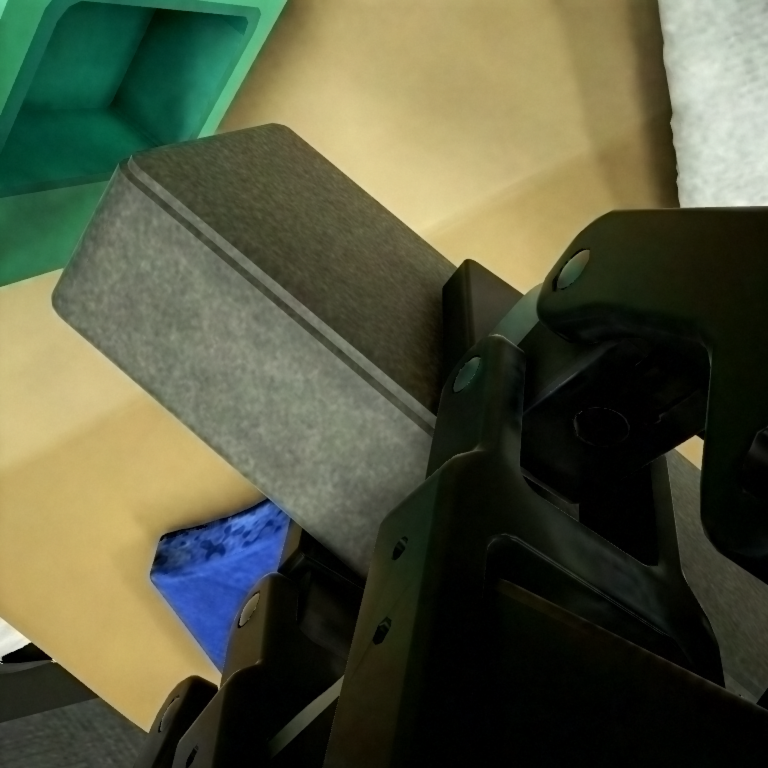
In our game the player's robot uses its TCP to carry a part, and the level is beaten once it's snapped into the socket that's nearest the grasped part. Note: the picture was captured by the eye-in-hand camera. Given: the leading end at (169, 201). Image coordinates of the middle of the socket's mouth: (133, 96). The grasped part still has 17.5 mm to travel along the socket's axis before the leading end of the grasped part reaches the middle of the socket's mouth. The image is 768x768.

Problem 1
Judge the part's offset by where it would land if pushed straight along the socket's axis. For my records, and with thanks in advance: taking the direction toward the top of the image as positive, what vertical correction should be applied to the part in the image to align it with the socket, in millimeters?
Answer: +9.8 mm

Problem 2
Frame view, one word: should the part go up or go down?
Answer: up

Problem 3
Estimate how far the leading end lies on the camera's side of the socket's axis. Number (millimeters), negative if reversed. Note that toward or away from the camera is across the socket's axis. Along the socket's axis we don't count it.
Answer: 3.3

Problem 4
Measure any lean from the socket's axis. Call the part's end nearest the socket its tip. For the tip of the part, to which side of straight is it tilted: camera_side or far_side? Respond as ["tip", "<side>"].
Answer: ["tip", "camera_side"]

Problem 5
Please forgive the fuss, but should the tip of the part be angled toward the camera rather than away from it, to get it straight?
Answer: No

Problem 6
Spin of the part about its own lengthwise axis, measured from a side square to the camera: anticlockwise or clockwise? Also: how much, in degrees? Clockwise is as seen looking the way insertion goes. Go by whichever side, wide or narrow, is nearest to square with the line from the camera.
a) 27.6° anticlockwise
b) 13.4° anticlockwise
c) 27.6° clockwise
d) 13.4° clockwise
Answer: a

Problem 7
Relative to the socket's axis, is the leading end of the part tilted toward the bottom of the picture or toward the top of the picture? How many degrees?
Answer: 0.2° up

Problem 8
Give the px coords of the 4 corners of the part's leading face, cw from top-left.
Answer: (119, 145), (275, 117), (202, 239), (38, 304)

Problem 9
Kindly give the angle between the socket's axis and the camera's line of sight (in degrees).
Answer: 63.6

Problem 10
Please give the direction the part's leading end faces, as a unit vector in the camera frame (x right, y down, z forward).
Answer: [-0.77, -0.64, 0.03]

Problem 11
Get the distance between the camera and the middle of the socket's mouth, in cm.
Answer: 16.4 cm

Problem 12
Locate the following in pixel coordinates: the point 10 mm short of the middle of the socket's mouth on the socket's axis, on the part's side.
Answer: (178, 132)

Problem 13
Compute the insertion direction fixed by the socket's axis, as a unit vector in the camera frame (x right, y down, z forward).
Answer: [-0.77, -0.63, 0.06]

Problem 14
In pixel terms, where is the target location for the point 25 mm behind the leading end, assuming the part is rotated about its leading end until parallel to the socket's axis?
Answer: (284, 296)

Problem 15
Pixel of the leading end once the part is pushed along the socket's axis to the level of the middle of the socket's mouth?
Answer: (89, 135)
